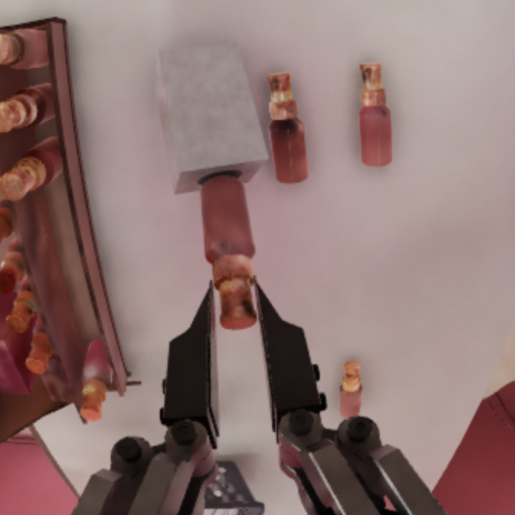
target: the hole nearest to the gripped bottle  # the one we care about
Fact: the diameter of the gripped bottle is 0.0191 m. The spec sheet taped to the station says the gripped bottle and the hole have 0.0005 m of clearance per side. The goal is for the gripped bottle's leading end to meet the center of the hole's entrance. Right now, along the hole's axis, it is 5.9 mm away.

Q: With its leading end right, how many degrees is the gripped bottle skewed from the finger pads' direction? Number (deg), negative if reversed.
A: -2
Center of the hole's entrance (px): [219, 178]
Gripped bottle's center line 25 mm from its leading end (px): [228, 238]
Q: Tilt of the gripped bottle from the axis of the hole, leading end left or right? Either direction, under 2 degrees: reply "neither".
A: Right
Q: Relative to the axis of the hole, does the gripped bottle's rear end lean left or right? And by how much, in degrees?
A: 4 degrees left
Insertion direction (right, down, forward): [-0.21, -0.95, 0.25]
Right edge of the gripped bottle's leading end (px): [244, 185]
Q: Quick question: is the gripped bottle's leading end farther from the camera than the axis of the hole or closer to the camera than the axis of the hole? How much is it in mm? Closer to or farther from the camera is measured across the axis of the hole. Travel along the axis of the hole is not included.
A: Can't tell exactly from this view: probably between 6 mm closer and 5 mm farther. I'd look again from closer, or from another side.
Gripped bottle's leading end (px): [222, 188]
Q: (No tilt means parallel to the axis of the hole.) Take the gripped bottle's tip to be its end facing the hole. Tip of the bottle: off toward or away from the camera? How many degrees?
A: Away, 27°
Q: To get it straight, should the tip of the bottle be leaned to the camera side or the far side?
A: Lean it 27° to the camera side.
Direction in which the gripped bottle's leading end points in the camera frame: [-0.10, -0.75, 0.65]
